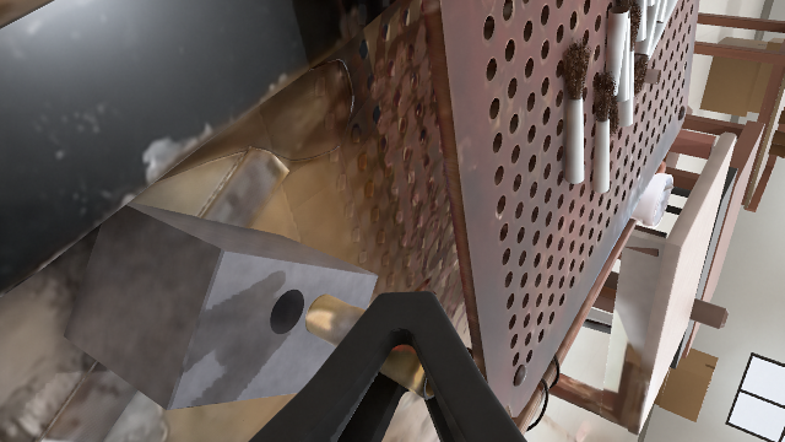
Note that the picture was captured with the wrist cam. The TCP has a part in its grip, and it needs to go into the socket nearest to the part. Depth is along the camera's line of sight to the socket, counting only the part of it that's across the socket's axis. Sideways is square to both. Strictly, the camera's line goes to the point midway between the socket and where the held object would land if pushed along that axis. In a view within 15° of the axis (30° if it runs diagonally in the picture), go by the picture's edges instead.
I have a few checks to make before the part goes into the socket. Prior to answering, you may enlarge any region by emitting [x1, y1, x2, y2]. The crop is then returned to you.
[230, 210, 440, 420]
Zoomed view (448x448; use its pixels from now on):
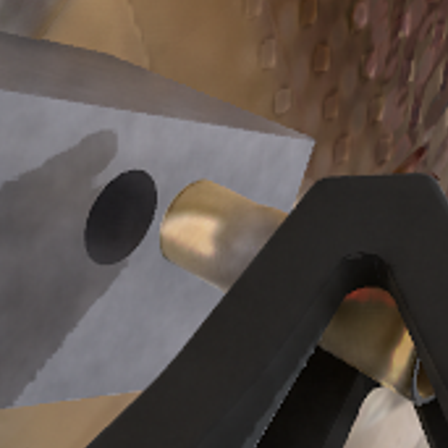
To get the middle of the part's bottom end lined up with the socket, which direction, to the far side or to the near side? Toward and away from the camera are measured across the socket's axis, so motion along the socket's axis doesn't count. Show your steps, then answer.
Leading end at (187,219), socket at (121,217)
Gap along the axis ≈ 7.9 mm
Pushed straight in, it lands at (140,197)
Its miss has a component of 7.7 px to the far side
Scale that way ≈ 4.69 px/mm
Offset = 7.7 / 4.69 = 1.6 mm
Answer: near side
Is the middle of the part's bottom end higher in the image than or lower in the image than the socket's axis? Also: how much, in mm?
higher, 3.3 mm
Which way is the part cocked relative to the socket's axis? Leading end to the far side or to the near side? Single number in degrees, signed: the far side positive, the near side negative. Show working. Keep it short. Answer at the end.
If it were straight, the part would be seen about 56° from end-on
It's seen about 57° from end-on
Its back end leans 57 - 56 = 1° to the far side, so its leading end points to the near side
Answer: -1
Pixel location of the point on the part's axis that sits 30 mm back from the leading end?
(385,318)
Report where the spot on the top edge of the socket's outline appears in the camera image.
(145,171)
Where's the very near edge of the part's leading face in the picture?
(164,208)
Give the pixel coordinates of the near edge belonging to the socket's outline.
(93,203)
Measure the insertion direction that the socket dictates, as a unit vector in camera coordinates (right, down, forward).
[-0.81, -0.28, 0.51]
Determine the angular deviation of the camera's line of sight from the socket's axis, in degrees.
53 degrees
